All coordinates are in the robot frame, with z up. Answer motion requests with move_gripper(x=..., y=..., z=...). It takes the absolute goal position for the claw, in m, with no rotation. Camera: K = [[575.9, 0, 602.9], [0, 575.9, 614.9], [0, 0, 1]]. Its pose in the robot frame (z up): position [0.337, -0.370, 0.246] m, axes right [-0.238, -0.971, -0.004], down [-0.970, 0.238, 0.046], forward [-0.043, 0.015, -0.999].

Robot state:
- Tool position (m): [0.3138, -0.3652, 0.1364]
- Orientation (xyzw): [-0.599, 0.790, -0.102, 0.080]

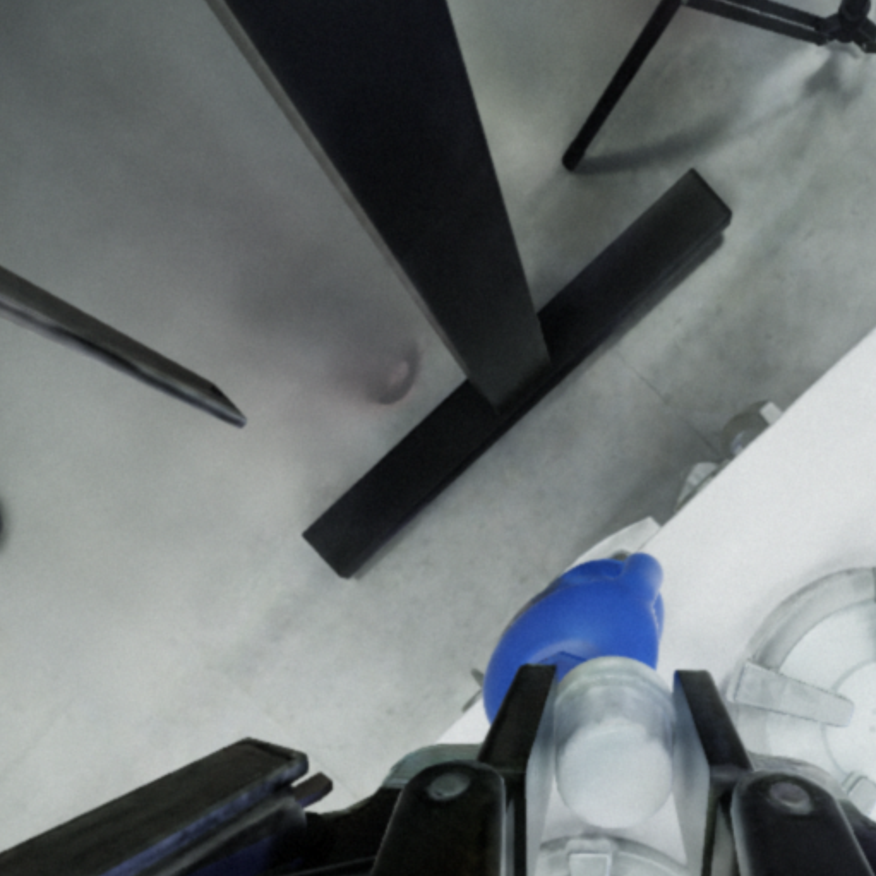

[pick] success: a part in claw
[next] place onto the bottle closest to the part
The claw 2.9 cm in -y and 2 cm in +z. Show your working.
Now at [0.3138, -0.3652, 0.1364]
Move by [0.0000, -0.0290, 0.0200]
x: 0.3138 + 0.0000 = 0.3138
y: -0.3652 - 0.0290 = -0.3942
z: 0.1364 + 0.0200 = 0.1564
So: move_gripper(x=0.3138, y=-0.3942, z=0.1564)

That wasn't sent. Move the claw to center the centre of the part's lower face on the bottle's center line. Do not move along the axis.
move_gripper(x=0.3159, y=-0.3538, z=0.1364)

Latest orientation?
[-0.599, 0.790, -0.102, 0.080]
